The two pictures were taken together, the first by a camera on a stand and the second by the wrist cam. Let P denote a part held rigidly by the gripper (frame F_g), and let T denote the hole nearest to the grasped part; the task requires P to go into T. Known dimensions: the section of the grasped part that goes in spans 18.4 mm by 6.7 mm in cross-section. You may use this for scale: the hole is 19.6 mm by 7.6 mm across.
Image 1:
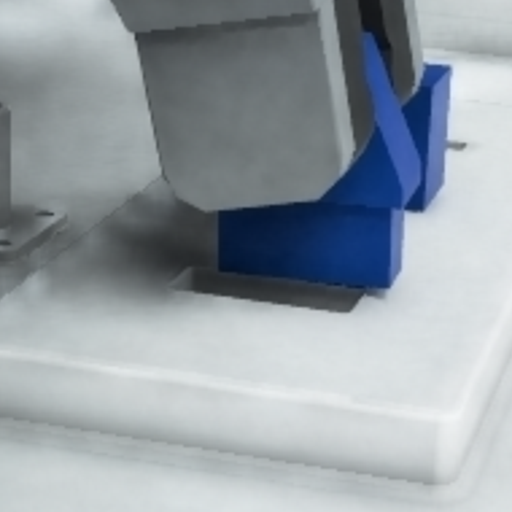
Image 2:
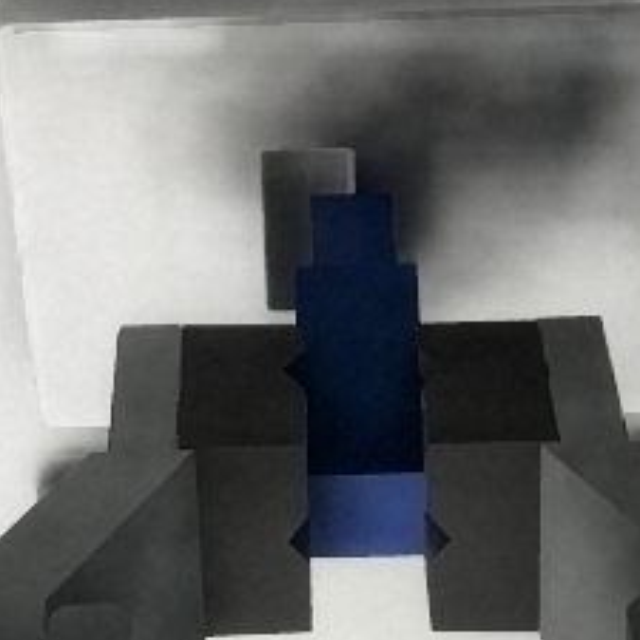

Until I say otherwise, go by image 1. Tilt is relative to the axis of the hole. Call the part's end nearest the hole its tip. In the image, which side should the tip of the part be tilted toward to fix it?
Left

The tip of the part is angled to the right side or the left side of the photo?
It is angled to the right side.

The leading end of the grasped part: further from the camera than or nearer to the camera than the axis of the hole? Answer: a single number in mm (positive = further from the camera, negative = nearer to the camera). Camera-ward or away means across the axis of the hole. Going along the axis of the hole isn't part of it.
2.6

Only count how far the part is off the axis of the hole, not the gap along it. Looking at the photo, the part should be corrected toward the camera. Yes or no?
Yes

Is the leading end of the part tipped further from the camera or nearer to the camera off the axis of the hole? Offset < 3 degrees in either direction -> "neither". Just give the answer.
neither

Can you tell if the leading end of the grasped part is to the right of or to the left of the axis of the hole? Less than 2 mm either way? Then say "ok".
right

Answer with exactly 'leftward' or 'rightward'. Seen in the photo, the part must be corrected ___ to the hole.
leftward
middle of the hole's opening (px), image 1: (267, 288)
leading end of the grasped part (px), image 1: (310, 269)
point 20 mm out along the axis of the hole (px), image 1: (275, 103)
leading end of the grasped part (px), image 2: (354, 272)
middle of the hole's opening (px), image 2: (309, 232)
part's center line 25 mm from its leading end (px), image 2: (366, 514)
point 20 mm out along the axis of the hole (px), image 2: (319, 424)
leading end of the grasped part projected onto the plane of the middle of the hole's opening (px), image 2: (353, 260)
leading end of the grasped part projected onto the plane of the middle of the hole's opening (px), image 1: (310, 281)

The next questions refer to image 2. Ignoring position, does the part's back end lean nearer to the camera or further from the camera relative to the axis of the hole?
nearer

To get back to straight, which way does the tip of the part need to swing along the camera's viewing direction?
Toward the camera
